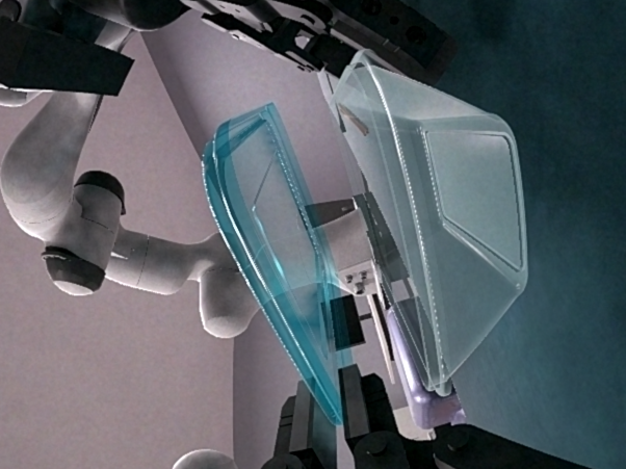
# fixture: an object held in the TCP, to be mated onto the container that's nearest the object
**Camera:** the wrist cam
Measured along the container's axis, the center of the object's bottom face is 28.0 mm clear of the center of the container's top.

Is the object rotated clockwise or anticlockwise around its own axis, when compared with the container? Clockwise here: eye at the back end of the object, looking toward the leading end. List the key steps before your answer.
Across its leading end, its midline runs from [259, 106] to [348, 332]
Matched to the container, that would run from [262, 106] to [350, 342]
So it's rolled about 8° clockwise
Answer: clockwise
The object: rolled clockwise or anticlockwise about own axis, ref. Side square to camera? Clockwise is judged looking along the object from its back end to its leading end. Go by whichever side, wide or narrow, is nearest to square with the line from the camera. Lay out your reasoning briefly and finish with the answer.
Across its leading end, its midline runs from [259, 106] to [348, 332]
Square to the camera, that would run from [270, 114] to [351, 359]
So it's rolled about 24° clockwise
Answer: clockwise
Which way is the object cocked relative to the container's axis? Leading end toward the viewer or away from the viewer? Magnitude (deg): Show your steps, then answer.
If it were straight, the object would be seen about 96° from end-on
It's seen about 97° from end-on
Its back end leans 97 - 96 = 1° away from the viewer, so its leading end points toward the viewer
Answer: 1° toward
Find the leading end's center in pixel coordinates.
[310, 237]
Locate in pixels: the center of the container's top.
[369, 210]
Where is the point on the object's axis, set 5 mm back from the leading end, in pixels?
[299, 240]
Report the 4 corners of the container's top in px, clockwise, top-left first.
[353, 48], [435, 413], [372, 262], [327, 104]
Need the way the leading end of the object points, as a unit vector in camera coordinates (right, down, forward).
[0.95, -0.31, -0.10]
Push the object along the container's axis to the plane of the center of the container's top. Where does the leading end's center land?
[372, 219]
